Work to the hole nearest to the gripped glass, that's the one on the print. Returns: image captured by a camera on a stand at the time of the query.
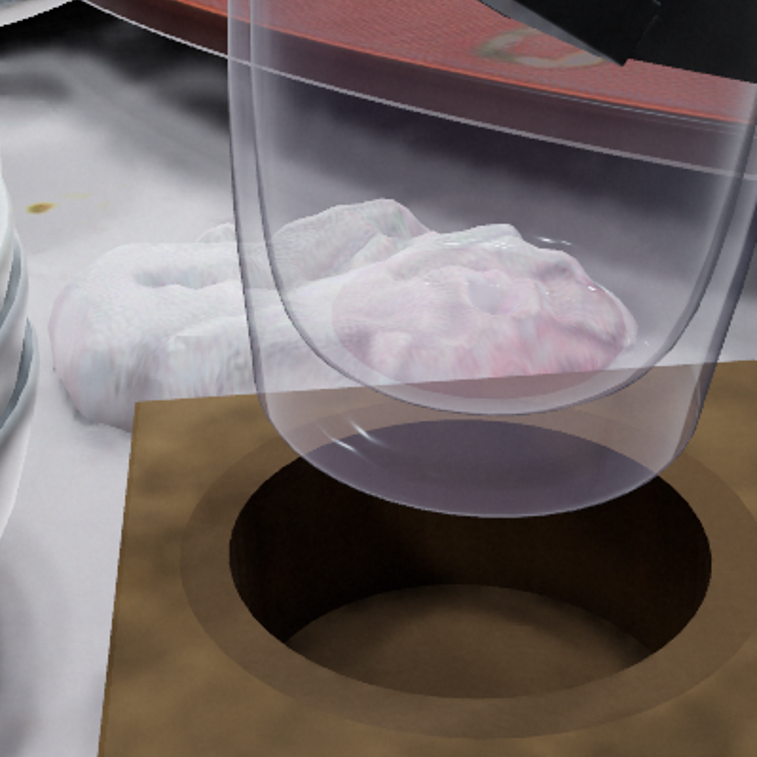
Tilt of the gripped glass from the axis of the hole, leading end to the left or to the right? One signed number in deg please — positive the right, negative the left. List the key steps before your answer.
Leading end at [469, 388]
30 mm back along its center line: [490, 153]
If it were straight, that would be at [464, 146]
The difference has a component of 25.4 px to the right
At about 9.84 px/mm, that's 25.4 / 9.84 = 2.6 mm
Its tail end leans asin(2.6 / 30) = 5° that way, so its leading end points to the left
=> -5
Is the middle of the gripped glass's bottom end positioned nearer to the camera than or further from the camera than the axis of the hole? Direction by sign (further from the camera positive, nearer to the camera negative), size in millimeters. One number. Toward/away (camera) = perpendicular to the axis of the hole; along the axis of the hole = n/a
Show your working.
Leading end at [469, 388], hole at [460, 542]
Gap along the axis ≈ 20.0 mm
Pushed straight in, it lands at [472, 530]
Its miss has a component of 11.3 px further from the camera
Scale that way ≈ 4.91 px/mm
Offset = 11.3 / 4.91 = 2.3 mm
=> 2.3
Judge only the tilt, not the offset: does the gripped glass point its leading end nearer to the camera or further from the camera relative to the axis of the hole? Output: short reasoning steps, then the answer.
If it were straight, the gripped glass would be seen about 59° from end-on
It's seen about 56° from end-on
Its tail end leans 59 - 56 = 3° nearer to the camera, so its leading end points further from the camera
=> Further
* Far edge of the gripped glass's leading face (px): [467, 280]
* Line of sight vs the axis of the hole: 54°
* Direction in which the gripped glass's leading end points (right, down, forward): [0.08, 0.84, 0.53]
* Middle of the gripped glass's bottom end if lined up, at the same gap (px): [457, 399]
